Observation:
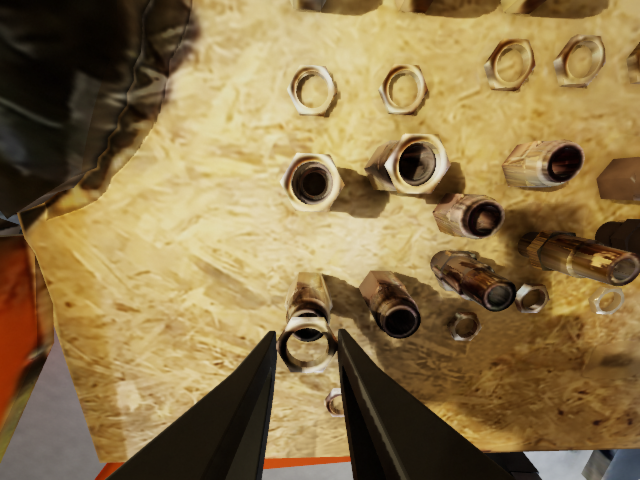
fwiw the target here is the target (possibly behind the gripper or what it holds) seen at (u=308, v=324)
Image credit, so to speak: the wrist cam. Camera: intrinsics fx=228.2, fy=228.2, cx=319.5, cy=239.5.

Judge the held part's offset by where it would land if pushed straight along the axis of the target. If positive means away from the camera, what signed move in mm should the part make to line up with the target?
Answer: +1.6 mm
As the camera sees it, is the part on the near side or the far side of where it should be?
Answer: the near side
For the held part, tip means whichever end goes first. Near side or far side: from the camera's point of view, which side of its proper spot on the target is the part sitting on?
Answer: Near side
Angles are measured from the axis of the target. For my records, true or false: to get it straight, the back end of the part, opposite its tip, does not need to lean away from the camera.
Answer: False
